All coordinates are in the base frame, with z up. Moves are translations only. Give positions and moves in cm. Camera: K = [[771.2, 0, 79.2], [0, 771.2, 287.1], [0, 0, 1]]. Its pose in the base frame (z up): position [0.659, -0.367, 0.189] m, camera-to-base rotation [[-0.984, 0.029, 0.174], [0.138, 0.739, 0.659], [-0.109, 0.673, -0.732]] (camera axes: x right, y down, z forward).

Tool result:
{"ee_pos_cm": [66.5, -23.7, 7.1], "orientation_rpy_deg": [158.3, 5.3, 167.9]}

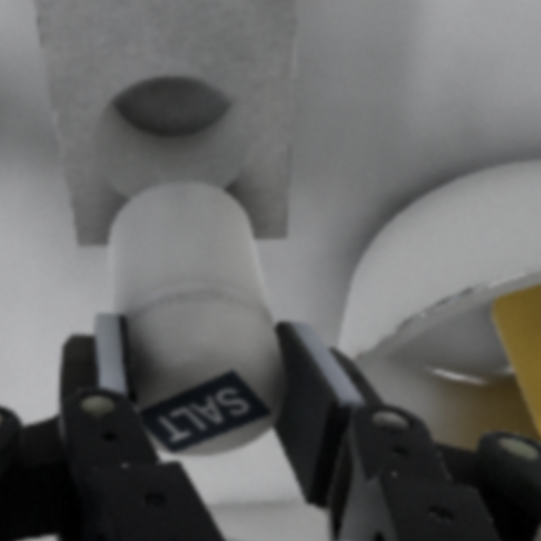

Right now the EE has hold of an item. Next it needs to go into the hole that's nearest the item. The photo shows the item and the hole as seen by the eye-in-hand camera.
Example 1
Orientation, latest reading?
[158.3, 5.3, 167.9]
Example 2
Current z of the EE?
7.1 cm
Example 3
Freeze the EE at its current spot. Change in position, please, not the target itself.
[0.0, 0.0, 0.0]
